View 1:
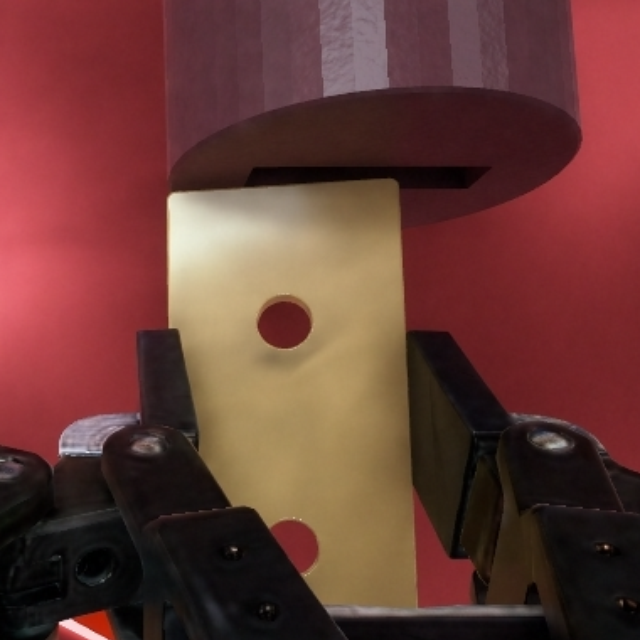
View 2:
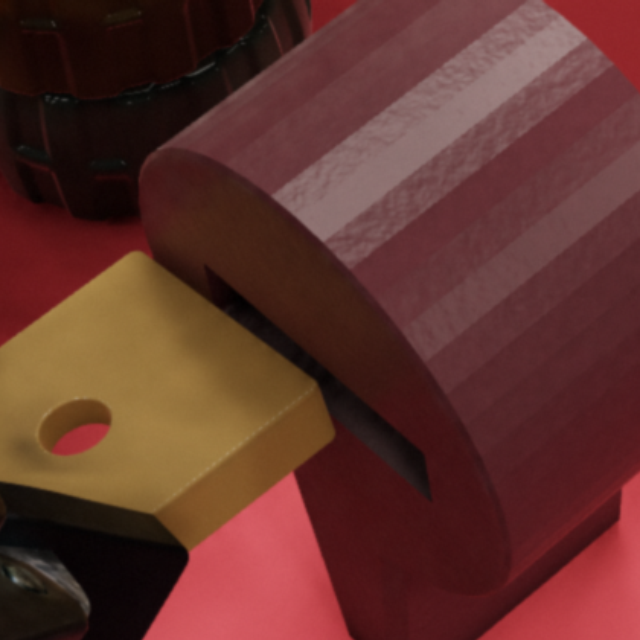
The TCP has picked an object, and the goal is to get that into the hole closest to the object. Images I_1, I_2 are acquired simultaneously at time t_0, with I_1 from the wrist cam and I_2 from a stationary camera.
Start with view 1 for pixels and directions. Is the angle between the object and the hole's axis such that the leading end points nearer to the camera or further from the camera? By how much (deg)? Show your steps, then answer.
If it were straight, the object would be seen about 71° from end-on
It's seen about 70° from end-on
Its tail end leans 71 - 70 = 1° nearer to the camera, so its leading end points further from the camera
So: further, 1°
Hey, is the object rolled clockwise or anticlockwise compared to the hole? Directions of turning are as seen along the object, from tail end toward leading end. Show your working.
Across its leading end, its midline runs from x=169, y=200 to x=395, y=186
Matched to the hole, that would run from x=169, y=192 to x=390, y=194
So it's rolled about 12° anticlockwise
So: anticlockwise
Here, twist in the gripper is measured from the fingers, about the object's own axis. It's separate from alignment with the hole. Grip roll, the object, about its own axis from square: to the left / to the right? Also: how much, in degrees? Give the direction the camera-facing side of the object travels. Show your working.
Across its leading end, its midline runs from x=169, y=200 to x=395, y=186
Square in the fingers, that would run from x=168, y=193 to x=391, y=193
So it's rolled about 10° to the left
So: left, 10°
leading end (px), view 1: x=280, y=193
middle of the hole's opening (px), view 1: x=364, y=178
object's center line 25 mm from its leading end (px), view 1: x=284, y=330
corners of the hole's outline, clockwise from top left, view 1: x=253, y=167, x=493, y=166, x=467, y=188, x=242, y=189
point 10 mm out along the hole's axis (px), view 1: x=367, y=233
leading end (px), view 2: x=236, y=338
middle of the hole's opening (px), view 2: x=316, y=381
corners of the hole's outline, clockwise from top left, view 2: x=202, y=262, x=424, y=453, x=432, y=503, x=216, y=314
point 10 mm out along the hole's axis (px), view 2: x=255, y=429
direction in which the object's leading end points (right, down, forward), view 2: [0.74, -0.59, 0.33]
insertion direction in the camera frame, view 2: [0.73, -0.60, 0.34]
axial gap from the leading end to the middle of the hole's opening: 1.6 mm
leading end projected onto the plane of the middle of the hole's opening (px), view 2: x=245, y=331
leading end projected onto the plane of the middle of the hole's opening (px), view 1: x=279, y=185
